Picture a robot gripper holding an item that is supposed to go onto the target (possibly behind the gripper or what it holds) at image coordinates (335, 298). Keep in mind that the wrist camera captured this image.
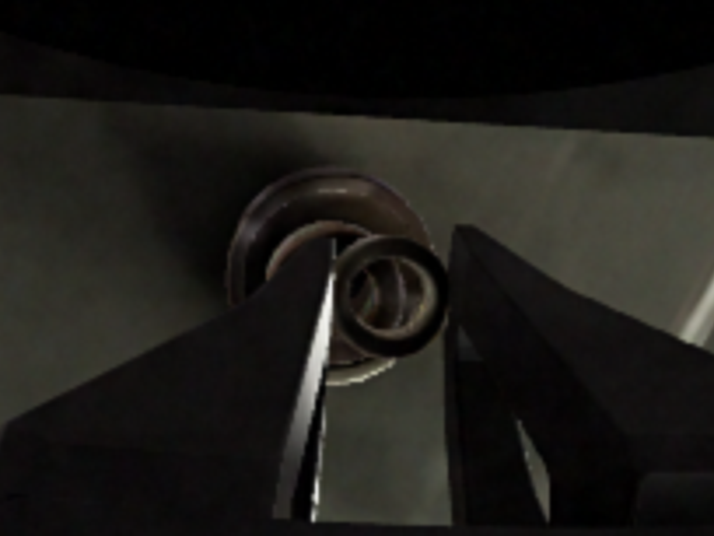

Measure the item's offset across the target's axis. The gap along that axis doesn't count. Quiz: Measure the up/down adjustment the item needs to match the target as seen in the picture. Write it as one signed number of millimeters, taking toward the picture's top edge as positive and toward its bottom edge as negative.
-1.0 mm
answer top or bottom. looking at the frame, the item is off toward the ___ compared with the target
top
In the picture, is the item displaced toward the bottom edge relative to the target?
No
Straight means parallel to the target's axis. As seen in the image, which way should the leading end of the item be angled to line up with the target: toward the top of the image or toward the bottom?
top
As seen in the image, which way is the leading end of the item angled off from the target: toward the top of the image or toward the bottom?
bottom
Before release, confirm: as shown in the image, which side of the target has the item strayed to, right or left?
Right
